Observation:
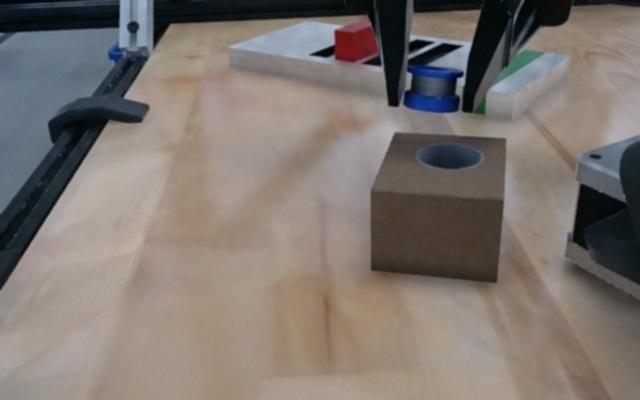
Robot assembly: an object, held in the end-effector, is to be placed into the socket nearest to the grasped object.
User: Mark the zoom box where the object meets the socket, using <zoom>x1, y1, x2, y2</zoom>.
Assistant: <zoom>310, 10, 490, 190</zoom>
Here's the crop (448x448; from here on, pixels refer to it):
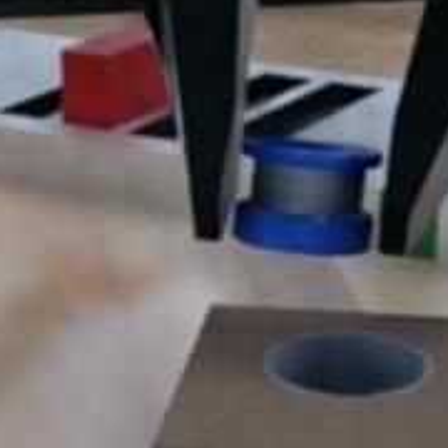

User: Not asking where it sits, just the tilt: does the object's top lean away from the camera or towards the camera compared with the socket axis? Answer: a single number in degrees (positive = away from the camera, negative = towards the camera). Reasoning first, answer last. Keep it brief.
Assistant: If it were straight, the object would be seen about 71° from end-on
It's seen about 81° from end-on
Its top leans 81 - 71 = 10° away from the camera, so its bottom points towards the camera
Answer: 10

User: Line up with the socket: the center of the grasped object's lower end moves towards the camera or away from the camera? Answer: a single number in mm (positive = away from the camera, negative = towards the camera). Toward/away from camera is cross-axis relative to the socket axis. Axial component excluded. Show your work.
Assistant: Bottom at (300, 243), socket at (347, 363)
Gap along the axis ≈ 16.2 mm
Pushed straight in, it lands at (296, 347)
Its miss has a component of 15.1 px away from the camera
Scale that way ≈ 2.65 px/mm
Offset = 15.1 / 2.65 = 5.7 mm
Answer: -5.7

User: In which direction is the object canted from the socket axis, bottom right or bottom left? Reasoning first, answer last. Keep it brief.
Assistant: Bottom at (300, 243)
10 mm back along its center line: (309, 173)
If it were straight, that would be at (302, 176)
The difference has a component of 5.9 px right
At about 7.12 px/mm, that's 5.9 / 7.12 = 0.8 mm
Its top leans asin(0.8 / 10) = 5° that way, so its bottom points left
Answer: Left
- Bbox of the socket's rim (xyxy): [269, 334, 426, 395]
